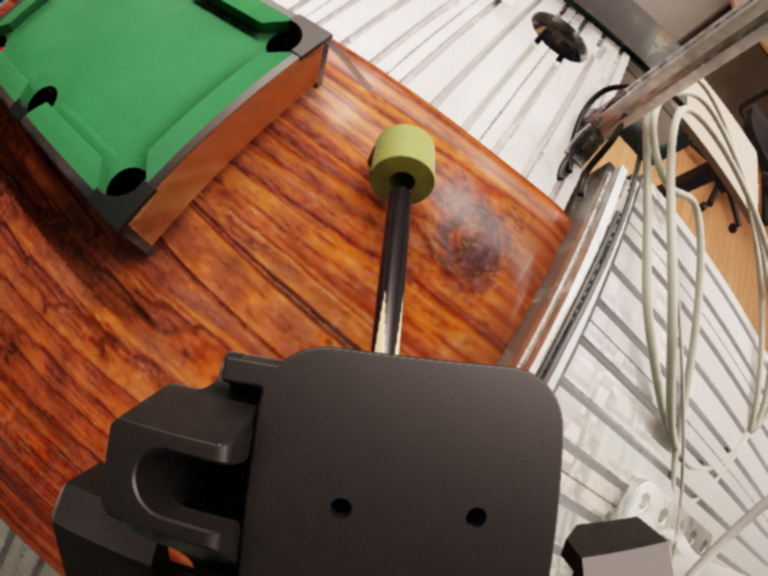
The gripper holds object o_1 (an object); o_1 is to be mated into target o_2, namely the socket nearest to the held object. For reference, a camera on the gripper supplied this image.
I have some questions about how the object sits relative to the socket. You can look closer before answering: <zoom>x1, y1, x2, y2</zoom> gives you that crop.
<zoom>350, 150, 450, 250</zoom>
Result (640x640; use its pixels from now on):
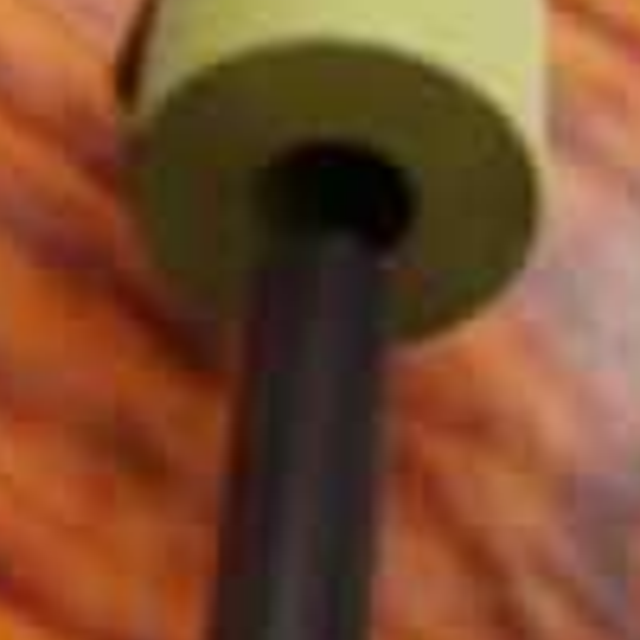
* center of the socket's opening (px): [333, 204]
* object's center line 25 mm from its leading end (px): [308, 417]
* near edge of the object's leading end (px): [326, 221]
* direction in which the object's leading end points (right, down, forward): [0.09, -0.81, 0.58]
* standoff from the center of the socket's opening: 0.0089 m
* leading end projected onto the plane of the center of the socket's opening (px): [326, 222]

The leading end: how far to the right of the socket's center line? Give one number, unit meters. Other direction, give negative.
-0.0007

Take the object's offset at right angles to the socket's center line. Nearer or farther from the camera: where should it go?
nearer

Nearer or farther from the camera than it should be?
farther

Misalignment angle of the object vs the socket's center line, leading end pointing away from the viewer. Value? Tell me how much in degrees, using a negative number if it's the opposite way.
1
